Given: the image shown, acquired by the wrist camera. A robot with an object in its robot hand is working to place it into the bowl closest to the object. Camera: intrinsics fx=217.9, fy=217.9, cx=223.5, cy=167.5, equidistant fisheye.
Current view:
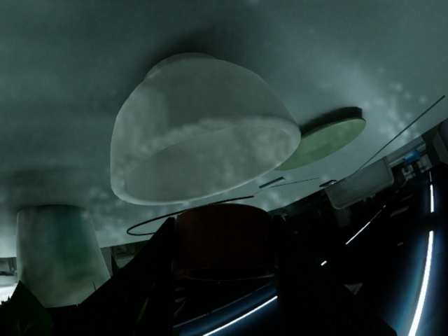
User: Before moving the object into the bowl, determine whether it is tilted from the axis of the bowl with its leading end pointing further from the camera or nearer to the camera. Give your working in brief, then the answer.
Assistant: If it were straight, the object would be seen about 86° from end-on
It's seen about 69° from end-on
Its rear end leans 86 - 69 = 17° nearer to the camera, so its leading end points further from the camera
Answer: further

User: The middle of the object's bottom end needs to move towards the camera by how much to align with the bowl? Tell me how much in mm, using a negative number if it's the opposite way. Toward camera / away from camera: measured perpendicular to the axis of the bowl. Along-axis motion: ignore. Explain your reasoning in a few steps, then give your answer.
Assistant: Leading end at (223, 223), bowl at (210, 175)
Gap along the axis ≈ 24.4 mm
Pushed straight in, it lands at (210, 178)
Its miss has a component of 2.4 px further from the camera
Scale that way ≈ 0.57 px/mm
Offset = 2.4 / 0.57 = 4.2 mm
Answer: 4.2

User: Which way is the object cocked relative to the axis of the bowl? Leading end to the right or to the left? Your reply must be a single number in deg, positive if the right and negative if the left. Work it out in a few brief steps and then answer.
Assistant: Leading end at (223, 223)
20 mm back along its center line: (224, 262)
If it were straight, that would be at (236, 261)
The difference has a component of 10.6 px to the left
At about 2.11 px/mm, that's 10.6 / 2.11 = 5.0 mm
Its rear end leans asin(5.0 / 20) = 14° that way, so its leading end points to the right
Answer: 14

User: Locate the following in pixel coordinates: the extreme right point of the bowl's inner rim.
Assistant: (289, 151)

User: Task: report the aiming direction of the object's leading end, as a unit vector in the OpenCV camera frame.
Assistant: [-0.02, -0.81, 0.59]

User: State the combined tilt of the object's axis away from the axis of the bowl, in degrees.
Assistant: 23°
